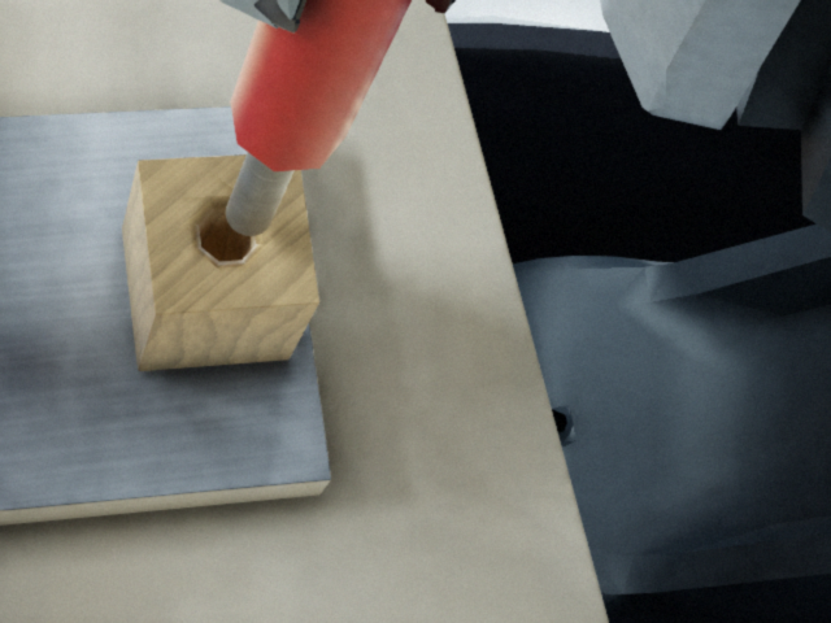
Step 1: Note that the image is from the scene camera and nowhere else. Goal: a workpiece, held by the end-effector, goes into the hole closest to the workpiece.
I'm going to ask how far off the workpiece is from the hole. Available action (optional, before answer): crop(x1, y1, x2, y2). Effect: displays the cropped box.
crop(190, 90, 370, 270)
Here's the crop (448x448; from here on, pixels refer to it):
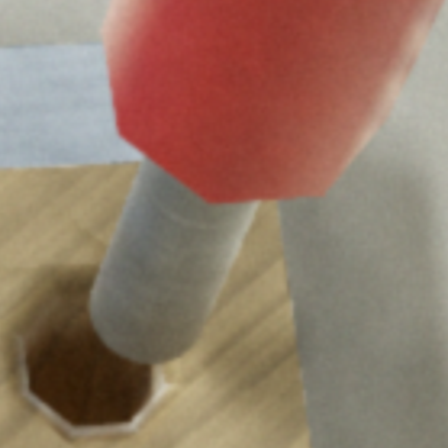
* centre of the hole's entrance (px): [97, 351]
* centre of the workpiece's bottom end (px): [146, 312]
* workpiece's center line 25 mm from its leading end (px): [204, 172]
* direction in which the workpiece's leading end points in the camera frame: [-0.23, 0.34, 0.91]
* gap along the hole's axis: 5.7 mm
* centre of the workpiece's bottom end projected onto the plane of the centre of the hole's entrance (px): [135, 341]
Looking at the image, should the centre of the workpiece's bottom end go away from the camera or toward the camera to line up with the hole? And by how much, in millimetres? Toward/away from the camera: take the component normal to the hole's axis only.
1.9 mm toward
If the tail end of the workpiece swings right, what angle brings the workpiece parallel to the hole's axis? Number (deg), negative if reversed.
0
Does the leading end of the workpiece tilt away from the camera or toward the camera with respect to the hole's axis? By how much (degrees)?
1 deg toward
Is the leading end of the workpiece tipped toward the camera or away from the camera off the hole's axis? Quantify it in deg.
1 deg toward
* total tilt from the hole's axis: 1 deg
